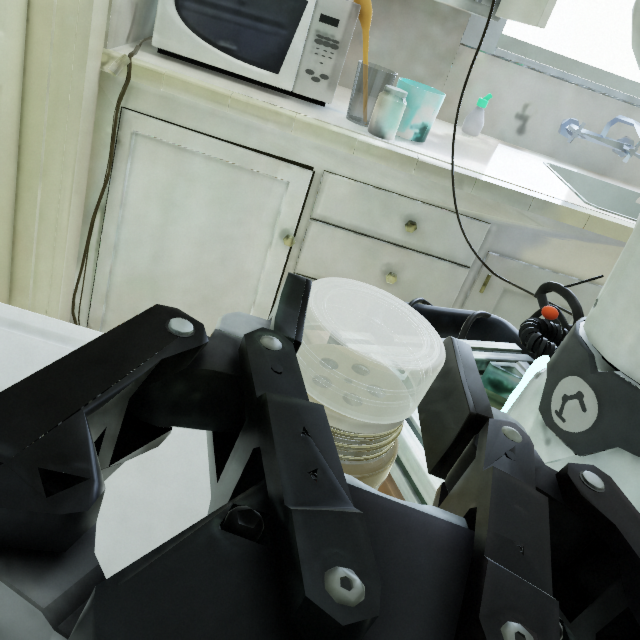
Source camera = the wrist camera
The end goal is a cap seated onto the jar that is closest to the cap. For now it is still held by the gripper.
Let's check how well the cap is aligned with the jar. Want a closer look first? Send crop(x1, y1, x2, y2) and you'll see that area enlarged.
crop(230, 280, 440, 490)
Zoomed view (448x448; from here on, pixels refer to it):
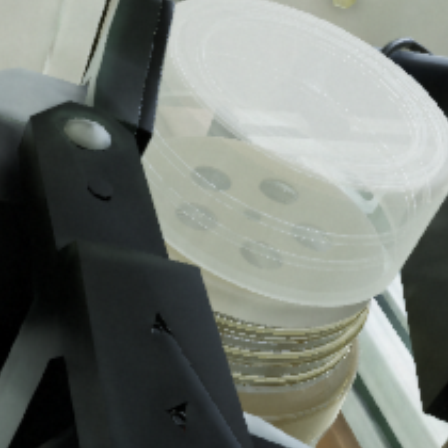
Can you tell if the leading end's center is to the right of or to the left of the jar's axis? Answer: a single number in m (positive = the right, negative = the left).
-0.0007
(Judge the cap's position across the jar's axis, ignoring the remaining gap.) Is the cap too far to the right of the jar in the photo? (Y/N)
N
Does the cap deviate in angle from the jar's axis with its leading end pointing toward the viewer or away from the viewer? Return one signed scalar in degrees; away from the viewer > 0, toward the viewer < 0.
0
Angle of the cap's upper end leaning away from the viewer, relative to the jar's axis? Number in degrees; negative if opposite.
0
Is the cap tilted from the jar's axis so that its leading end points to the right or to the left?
left
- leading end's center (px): (256, 190)
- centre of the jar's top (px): (252, 213)
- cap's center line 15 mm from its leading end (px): (302, 104)
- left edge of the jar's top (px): (120, 161)
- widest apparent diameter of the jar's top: 284 px
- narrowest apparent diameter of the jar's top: 151 px
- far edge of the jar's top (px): (277, 148)
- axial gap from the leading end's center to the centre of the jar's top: 0.0046 m
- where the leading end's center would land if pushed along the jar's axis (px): (245, 217)
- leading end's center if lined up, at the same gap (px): (263, 186)
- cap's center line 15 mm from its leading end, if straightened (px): (291, 98)
